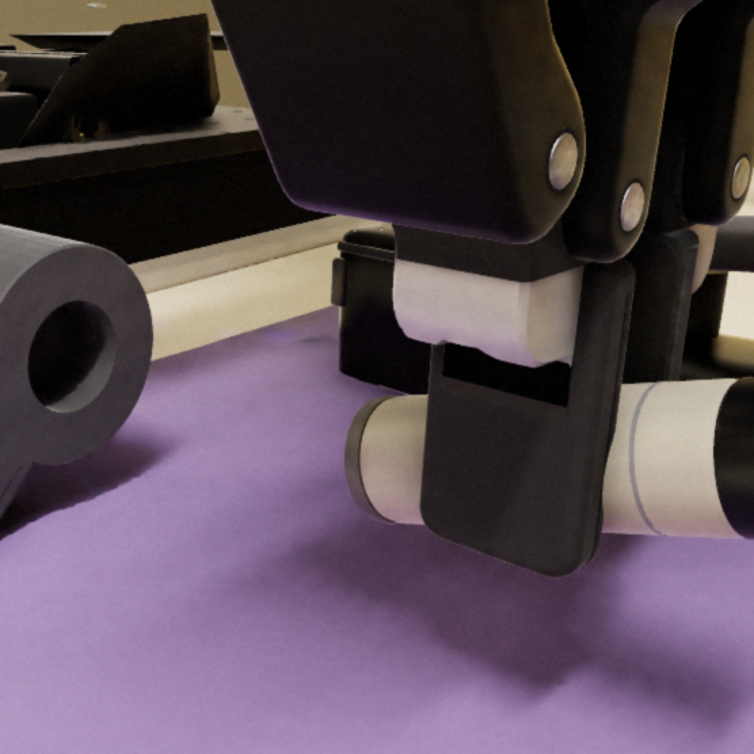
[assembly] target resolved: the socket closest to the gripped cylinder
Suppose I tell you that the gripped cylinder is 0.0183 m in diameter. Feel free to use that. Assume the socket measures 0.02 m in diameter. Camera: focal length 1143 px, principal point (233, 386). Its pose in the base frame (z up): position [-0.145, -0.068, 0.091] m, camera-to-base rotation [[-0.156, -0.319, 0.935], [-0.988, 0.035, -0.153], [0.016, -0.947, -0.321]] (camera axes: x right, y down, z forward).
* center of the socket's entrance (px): (73, 357)
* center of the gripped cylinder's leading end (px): (383, 459)
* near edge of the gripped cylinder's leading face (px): (342, 449)
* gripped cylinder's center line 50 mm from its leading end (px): (736, 458)
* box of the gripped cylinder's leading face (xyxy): [342, 395, 420, 523]
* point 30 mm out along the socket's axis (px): (198, 396)
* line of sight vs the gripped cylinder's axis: 52°
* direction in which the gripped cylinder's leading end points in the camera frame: [-0.70, 0.05, 0.71]
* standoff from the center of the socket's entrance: 62 mm
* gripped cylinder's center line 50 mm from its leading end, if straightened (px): (739, 574)
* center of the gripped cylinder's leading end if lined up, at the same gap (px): (365, 450)
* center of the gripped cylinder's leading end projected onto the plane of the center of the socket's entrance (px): (93, 366)
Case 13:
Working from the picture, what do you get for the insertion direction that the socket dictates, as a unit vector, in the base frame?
[0.78, 0.63, 0.00]
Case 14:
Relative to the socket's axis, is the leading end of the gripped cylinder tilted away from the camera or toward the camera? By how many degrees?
away, 8°
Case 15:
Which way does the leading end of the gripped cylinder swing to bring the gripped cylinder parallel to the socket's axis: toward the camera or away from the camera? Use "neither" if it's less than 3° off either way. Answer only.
toward
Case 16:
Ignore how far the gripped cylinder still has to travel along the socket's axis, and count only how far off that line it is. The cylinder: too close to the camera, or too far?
Too far
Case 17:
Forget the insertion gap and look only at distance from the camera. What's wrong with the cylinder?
Too far from the camera.
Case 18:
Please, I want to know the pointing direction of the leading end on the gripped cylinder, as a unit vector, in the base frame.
[0.76, 0.59, -0.28]
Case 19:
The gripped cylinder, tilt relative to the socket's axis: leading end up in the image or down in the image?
down
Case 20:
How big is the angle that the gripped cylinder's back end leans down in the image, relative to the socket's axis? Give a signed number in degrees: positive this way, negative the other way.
-14
